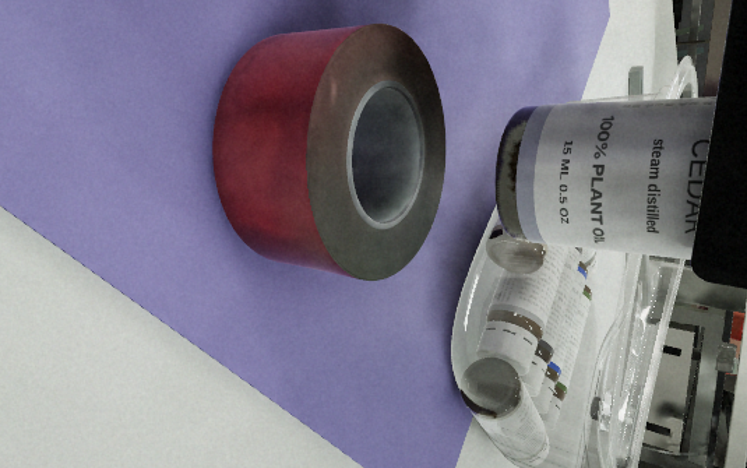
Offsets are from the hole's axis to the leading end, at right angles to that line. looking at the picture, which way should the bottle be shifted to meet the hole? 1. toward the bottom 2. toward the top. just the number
2
